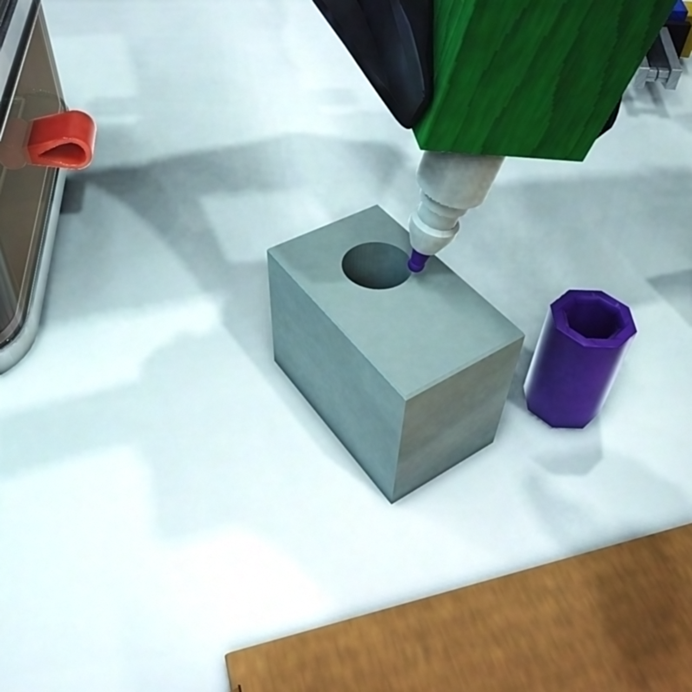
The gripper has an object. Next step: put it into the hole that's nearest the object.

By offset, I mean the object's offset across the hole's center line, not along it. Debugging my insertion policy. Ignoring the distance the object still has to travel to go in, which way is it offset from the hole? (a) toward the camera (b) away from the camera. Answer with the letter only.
a
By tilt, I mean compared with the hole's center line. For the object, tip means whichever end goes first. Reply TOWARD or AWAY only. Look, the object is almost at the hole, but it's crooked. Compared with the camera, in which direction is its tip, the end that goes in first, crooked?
AWAY
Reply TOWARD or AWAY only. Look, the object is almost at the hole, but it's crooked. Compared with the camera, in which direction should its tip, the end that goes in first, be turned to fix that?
TOWARD
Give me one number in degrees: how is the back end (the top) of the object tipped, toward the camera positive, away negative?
+1.9°
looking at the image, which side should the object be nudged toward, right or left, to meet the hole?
left
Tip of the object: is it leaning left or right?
Left.
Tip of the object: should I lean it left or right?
Right.
